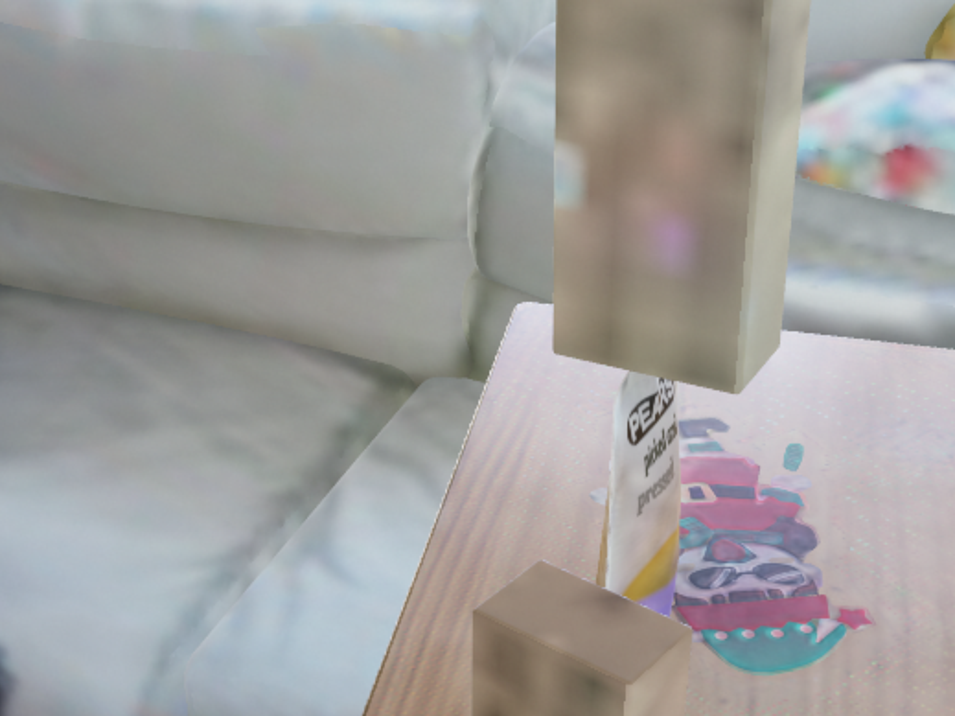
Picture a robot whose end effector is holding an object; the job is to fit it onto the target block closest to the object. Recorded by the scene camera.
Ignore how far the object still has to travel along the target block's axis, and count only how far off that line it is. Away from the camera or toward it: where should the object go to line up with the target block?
Toward it
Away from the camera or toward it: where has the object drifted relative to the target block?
Away from it
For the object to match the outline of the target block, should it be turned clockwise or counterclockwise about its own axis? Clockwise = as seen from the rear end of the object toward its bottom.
Clockwise
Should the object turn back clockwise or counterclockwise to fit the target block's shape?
clockwise
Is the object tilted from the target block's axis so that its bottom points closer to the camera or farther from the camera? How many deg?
Closer, 2.5°
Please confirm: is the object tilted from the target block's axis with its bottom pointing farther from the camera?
No
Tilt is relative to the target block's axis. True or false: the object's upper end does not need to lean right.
false
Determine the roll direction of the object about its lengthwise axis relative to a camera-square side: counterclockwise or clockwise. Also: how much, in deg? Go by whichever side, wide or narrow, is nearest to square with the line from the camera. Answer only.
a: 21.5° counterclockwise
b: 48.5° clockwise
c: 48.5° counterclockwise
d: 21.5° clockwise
d
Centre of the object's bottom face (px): (667, 351)
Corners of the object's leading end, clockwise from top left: (550, 355), (601, 309), (781, 348), (739, 397)
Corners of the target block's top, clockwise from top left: (468, 609), (539, 555), (697, 627), (630, 687)
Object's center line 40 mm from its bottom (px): (680, 28)
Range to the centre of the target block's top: 21.8 cm
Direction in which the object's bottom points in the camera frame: [-0.05, 0.85, 0.53]
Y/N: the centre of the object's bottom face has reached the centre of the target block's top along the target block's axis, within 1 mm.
No
